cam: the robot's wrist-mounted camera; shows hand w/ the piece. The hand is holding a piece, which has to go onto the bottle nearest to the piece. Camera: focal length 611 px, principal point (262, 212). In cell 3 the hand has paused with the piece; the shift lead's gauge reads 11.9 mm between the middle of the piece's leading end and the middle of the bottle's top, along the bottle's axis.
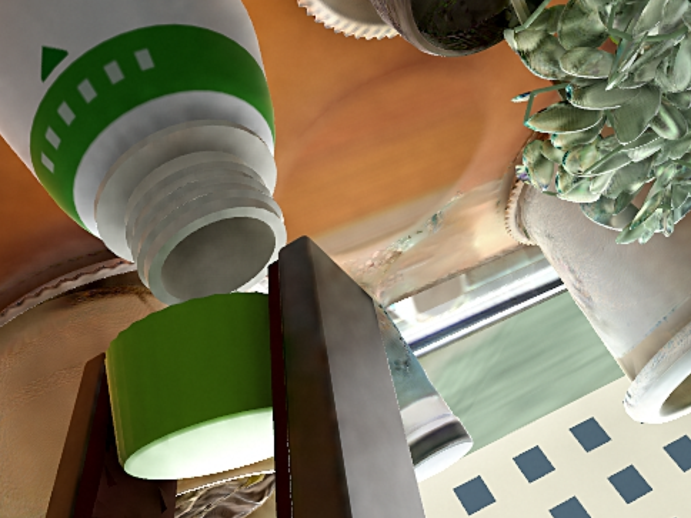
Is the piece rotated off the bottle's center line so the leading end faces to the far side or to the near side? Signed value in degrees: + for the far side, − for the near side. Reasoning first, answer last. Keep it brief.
If it were straight, the piece would be seen about 61° from end-on
It's seen about 68° from end-on
Its tail end leans 68 - 61 = 7° to the far side, so its leading end points to the near side
=> -7
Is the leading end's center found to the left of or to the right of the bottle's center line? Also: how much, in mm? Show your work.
Leading end at (208, 341), bottle at (219, 261)
Gap along the axis ≈ 11.9 mm
Pushed straight on, it lands at (183, 283)
Its miss has a component of 42.5 px left
Scale that way ≈ 6.0 px/mm
Offset = 42.5 / 6.0 = 7.1 mm
=> Left, 7.1 mm
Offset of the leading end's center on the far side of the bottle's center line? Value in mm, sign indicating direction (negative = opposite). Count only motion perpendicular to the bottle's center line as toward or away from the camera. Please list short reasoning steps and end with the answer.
Leading end at (208, 341), bottle at (219, 261)
Gap along the axis ≈ 11.9 mm
Pushed straight on, it lands at (183, 283)
Its miss has a component of 5.4 px to the far side
Scale that way ≈ 3.43 px/mm
Offset = 5.4 / 3.43 = 1.6 mm
=> +1.6
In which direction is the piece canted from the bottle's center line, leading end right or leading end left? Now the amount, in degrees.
Right, 11°
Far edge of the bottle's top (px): (234, 297)
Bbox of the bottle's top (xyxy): [148, 207, 286, 308]
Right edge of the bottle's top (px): (286, 230)
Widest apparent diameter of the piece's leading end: 205 px
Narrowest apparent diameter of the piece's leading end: 79 px
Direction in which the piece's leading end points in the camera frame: [-0.24, -0.81, 0.54]
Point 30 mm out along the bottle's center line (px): (297, 420)
